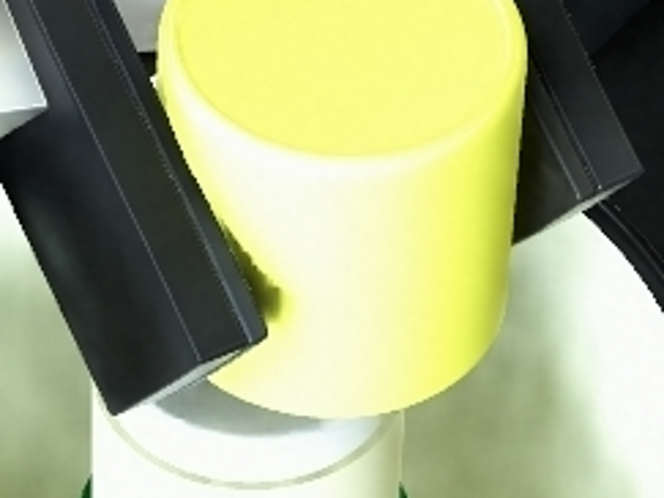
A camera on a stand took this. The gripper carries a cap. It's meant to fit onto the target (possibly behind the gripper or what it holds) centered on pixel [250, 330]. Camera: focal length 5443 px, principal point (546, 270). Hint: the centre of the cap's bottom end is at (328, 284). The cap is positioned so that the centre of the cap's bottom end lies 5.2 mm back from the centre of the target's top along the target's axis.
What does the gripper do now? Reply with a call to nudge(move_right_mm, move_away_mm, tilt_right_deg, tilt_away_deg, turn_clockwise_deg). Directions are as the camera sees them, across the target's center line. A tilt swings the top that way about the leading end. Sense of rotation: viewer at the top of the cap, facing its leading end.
nudge(-6.5, -0.8, -1, 0, 0)
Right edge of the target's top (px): (397, 335)
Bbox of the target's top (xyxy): [104, 224, 395, 441]
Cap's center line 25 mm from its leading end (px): (341, 75)
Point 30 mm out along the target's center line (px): (255, 82)
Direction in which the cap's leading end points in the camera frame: [-0.07, 0.68, 0.73]
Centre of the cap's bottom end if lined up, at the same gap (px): (251, 289)
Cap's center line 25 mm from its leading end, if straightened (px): (336, 76)
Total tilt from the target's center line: 0.9°
